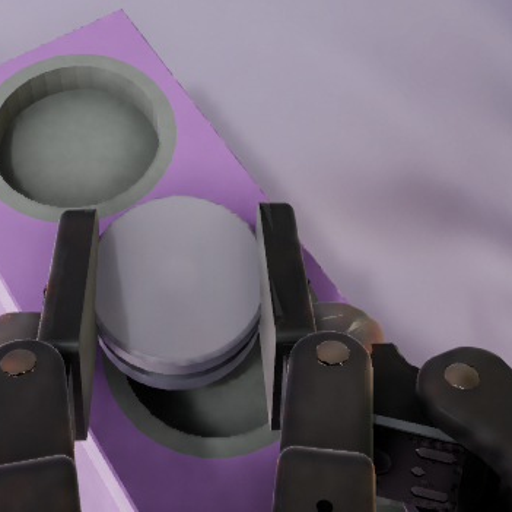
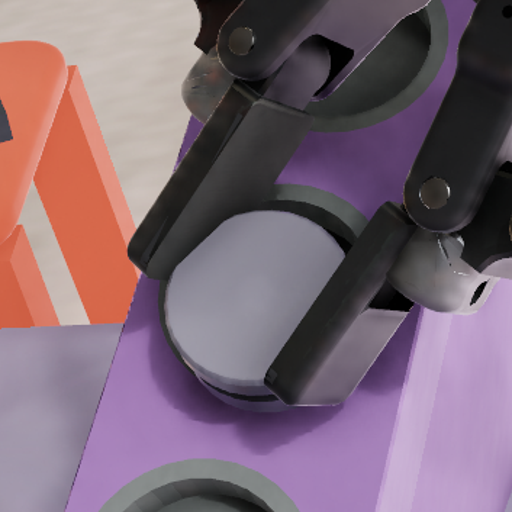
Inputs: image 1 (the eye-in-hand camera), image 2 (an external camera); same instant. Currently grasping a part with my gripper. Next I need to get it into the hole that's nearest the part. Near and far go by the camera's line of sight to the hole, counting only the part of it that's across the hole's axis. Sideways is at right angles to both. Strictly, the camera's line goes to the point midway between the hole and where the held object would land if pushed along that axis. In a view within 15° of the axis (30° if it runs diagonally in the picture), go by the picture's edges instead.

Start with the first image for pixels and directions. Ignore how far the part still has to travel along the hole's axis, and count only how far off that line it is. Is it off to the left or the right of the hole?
left
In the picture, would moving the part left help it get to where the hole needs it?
No
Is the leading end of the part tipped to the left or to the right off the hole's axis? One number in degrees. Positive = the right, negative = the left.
1
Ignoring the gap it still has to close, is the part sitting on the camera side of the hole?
No
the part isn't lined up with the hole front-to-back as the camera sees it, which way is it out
back, away from the camera
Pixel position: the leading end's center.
[178, 307]
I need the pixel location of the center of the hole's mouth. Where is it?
[216, 340]
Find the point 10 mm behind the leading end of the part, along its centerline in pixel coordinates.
[178, 286]
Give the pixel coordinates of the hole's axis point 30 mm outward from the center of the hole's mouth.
[223, 276]
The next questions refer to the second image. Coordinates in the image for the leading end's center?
[274, 328]
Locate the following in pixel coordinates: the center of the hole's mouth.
[272, 286]
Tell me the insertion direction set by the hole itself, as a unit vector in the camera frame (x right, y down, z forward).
[0.17, 0.48, 0.86]
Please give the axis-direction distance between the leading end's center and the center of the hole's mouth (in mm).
2.0
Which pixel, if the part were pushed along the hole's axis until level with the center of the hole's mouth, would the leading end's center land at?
[276, 332]
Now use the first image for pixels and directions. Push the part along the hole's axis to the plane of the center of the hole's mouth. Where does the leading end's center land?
[178, 311]
